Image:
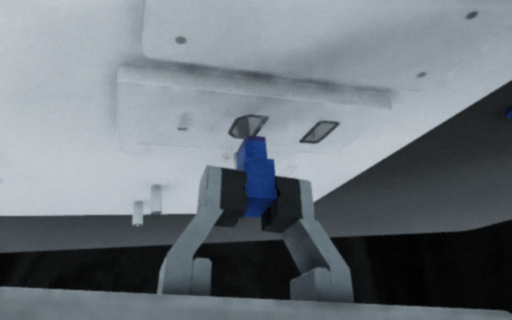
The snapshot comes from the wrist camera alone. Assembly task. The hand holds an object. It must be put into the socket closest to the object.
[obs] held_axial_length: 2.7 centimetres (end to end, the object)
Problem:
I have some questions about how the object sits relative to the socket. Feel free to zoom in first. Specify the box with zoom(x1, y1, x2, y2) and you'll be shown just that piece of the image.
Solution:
zoom(140, 60, 340, 260)
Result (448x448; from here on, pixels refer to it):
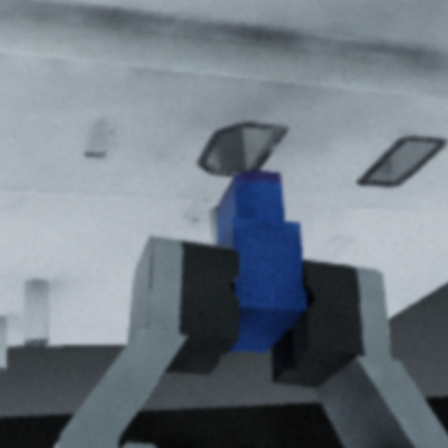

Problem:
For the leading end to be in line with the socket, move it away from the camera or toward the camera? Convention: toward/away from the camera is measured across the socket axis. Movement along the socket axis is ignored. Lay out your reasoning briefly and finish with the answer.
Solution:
Leading end at [245, 194], socket at [238, 150]
Gap along the axis ≈ 12.9 mm
Pushed straight in, it lands at [239, 133]
Its miss has a component of 17.1 px toward the camera
Scale that way ≈ 2.38 px/mm
Offset = 17.1 / 2.38 = 7.2 mm
Final answer: Away

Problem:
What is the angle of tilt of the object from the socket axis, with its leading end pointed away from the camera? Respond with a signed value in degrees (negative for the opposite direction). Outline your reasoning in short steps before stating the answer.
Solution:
Leading end at [245, 194]
20 mm back along its center line: [253, 292]
If it were straight, that would be at [255, 296]
The difference has a component of 3.3 px toward the camera
At about 1.67 px/mm, that's 3.3 / 1.67 = 2.0 mm
Its tail end leans asin(2.0 / 20) = 6° that way, so its leading end points away from the camera
Final answer: 6

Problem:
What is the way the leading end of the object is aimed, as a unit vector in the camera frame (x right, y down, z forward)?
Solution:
[-0.08, -0.88, 0.46]
